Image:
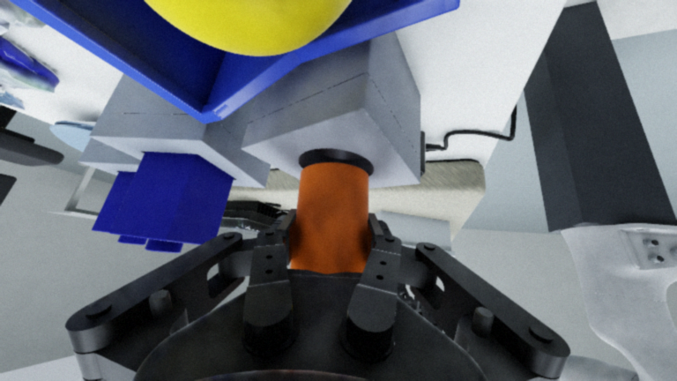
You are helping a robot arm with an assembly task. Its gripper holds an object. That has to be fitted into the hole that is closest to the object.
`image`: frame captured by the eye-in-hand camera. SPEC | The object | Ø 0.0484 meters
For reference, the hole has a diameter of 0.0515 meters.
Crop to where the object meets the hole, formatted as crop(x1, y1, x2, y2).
crop(260, 130, 450, 320)
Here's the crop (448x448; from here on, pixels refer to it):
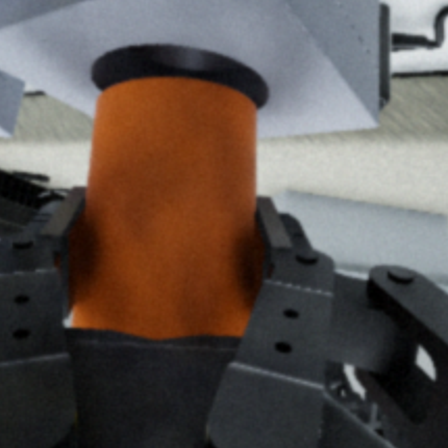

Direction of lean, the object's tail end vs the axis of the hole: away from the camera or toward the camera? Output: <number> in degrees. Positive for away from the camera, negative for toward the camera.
1

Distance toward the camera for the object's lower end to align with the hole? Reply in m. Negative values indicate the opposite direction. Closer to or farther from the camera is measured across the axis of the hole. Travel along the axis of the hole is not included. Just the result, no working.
0.0049

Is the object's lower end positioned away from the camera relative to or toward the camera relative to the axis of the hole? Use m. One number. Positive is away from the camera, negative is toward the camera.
0.0049

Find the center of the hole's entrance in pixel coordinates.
(179, 89)

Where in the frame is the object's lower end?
(176, 109)

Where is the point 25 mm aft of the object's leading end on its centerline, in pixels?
(171, 190)

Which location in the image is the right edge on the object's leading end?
(255, 115)

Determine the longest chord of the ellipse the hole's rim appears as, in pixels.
179

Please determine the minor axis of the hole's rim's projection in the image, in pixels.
73

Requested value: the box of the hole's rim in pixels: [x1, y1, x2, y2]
[90, 44, 268, 121]

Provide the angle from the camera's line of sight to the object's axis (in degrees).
69

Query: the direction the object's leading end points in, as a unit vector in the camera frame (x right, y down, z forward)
[0.05, -0.95, 0.30]

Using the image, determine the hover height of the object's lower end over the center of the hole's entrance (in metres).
0.0047

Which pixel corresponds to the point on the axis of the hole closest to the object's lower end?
(177, 103)

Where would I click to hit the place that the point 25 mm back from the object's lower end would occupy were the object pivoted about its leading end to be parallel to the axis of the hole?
(165, 189)

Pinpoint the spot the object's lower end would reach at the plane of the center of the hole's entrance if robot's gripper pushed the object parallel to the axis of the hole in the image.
(178, 95)
